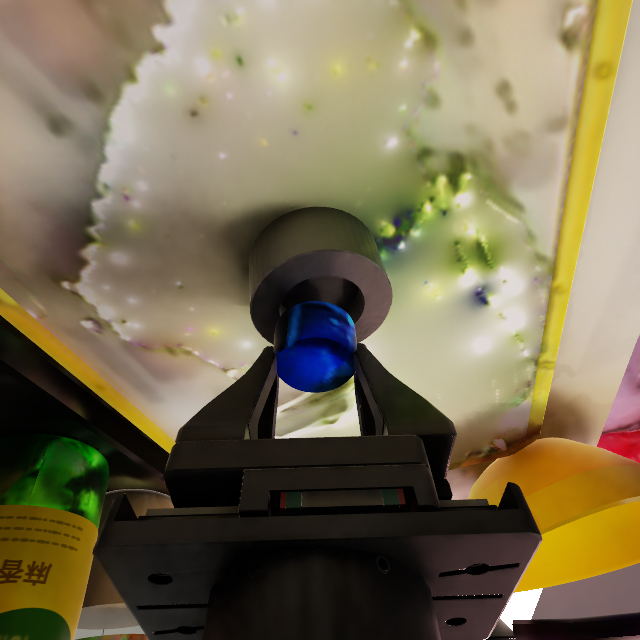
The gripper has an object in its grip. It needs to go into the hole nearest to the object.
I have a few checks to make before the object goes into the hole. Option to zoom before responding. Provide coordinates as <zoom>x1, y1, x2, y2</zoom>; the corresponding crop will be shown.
<zoom>230, 240, 430, 440</zoom>
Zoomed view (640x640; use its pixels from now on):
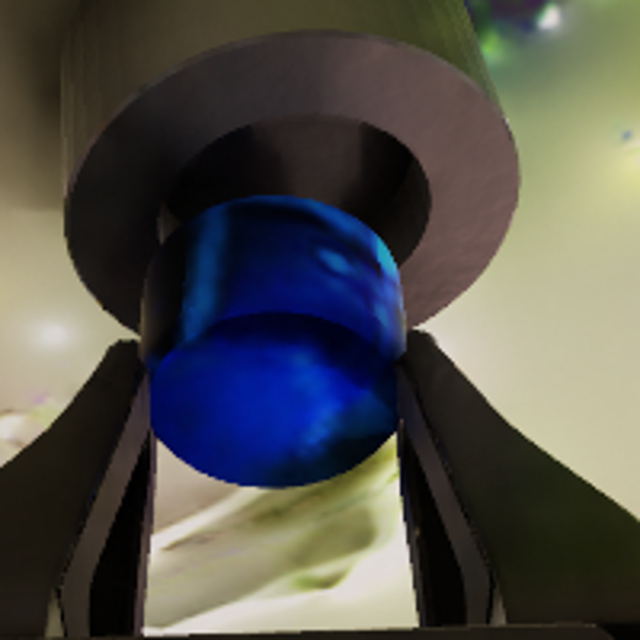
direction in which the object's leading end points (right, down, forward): [-0.02, -0.64, 0.77]
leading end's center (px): (272, 297)
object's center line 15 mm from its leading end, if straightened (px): (285, 377)
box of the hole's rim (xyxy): [158, 113, 429, 313]
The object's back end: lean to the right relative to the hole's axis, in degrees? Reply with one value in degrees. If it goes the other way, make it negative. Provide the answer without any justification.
-5
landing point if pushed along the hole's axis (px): (267, 269)
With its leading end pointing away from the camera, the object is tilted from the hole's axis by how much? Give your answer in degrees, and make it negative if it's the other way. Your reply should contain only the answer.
7
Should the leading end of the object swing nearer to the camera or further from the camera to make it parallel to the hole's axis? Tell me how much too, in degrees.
nearer, 7°
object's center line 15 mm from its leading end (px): (273, 370)
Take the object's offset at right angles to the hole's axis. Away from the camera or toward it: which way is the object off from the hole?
away
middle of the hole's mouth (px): (295, 220)
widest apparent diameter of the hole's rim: 274 px
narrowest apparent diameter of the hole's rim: 196 px
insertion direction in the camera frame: [-0.13, -0.71, 0.70]
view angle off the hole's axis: 45°
